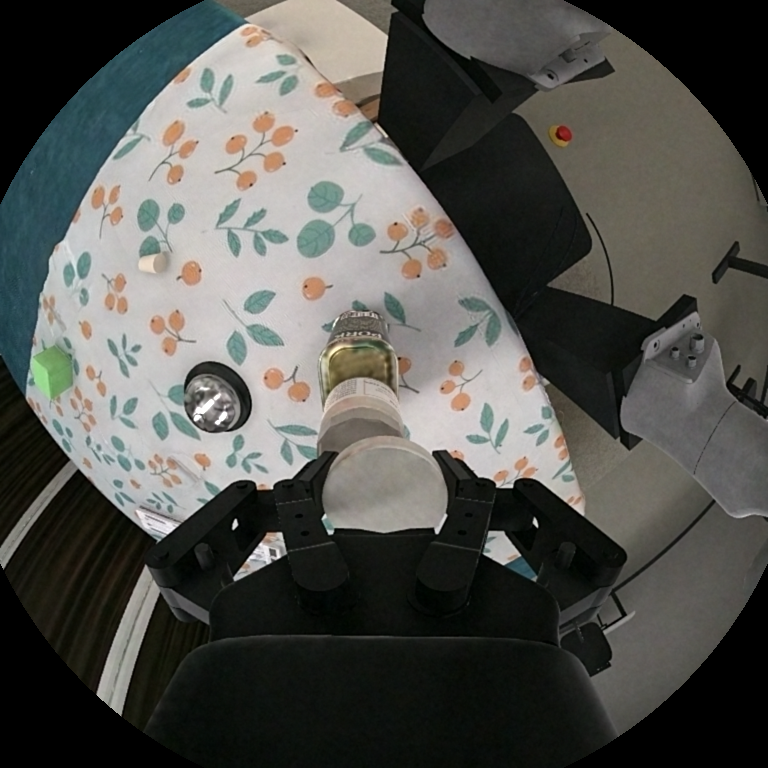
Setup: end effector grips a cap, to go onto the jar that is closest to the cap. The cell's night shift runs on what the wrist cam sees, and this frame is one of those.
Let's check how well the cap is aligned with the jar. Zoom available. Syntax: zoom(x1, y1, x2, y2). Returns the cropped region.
zoom(240, 360, 480, 600)
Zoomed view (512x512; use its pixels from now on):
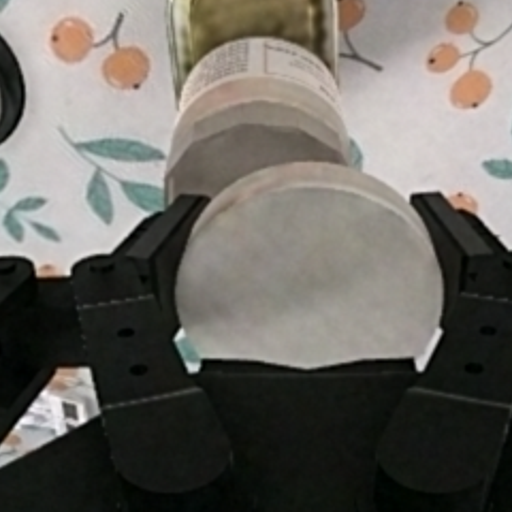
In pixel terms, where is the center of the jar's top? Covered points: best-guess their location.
[260, 207]
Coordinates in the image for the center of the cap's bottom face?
[309, 277]
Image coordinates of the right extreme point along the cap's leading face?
[434, 272]
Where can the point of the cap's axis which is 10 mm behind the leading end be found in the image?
[309, 302]
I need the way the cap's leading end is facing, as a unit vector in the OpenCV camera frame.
[0.01, -0.17, 0.99]
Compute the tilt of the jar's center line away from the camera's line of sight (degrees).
39°
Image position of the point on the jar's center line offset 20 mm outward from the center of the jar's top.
[261, 265]
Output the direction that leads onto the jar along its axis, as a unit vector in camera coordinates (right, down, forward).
[-0.06, -0.42, 0.90]
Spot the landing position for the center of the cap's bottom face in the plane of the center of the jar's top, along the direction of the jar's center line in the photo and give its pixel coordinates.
[303, 215]
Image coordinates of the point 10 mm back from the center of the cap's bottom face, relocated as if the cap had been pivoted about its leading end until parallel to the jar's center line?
[313, 311]
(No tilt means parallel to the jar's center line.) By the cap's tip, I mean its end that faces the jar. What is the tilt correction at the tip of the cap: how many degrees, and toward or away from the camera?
15° toward the camera
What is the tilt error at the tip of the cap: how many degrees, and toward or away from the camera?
15° away from the camera
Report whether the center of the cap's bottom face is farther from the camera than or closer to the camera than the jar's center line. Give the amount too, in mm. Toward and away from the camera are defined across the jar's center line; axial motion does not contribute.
Farther, 3.0 mm
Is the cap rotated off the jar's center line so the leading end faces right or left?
Right
